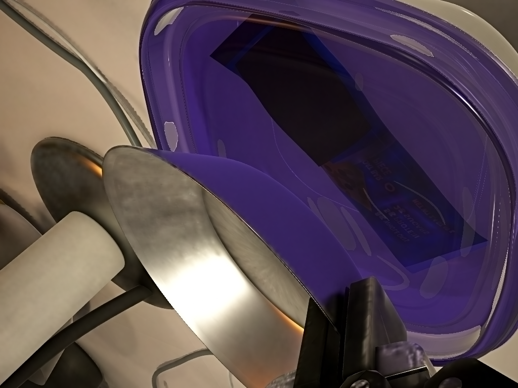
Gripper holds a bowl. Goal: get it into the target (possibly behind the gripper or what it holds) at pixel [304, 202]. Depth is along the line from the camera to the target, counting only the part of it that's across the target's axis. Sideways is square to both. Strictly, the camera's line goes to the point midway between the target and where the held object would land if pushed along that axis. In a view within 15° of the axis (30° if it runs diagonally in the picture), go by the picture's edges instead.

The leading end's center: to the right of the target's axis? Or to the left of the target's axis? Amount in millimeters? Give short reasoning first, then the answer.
Leading end at (282, 256), target at (304, 202)
Gap along the axis ≈ 26.0 mm
Pushed straight in, it lands at (320, 212)
Its miss has a component of 18.0 px to the right
Scale that way ≈ 2.57 px/mm
Offset = 18.0 / 2.57 = 7.0 mm
Answer: 7.0 mm right
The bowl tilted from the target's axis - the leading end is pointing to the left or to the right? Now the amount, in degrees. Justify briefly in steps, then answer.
Leading end at (282, 256)
20 mm back along its center line: (243, 291)
If it were straight, that would be at (249, 294)
The difference has a component of 6.3 px to the left
At about 2.87 px/mm, that's 6.3 / 2.87 = 2.2 mm
Its back end leans asin(2.2 / 20) = 6° that way, so its leading end points to the right
Answer: 6 degrees right
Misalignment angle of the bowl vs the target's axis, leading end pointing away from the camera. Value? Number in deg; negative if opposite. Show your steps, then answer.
Leading end at (282, 256)
20 mm back along its center line: (243, 291)
If it were straight, that would be at (249, 294)
The difference has a component of 2.9 px further from the camera
At about 1.21 px/mm, that's 2.9 / 1.21 = 2.4 mm
Its back end leans asin(2.4 / 20) = 7° that way, so its leading end points nearer to the camera
Answer: -7
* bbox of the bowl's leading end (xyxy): [200, 155, 381, 349]
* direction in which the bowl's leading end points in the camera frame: [0.70, -0.58, 0.42]
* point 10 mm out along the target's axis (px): (290, 218)
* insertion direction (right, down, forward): [0.59, -0.61, 0.54]
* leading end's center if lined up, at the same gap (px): (266, 246)
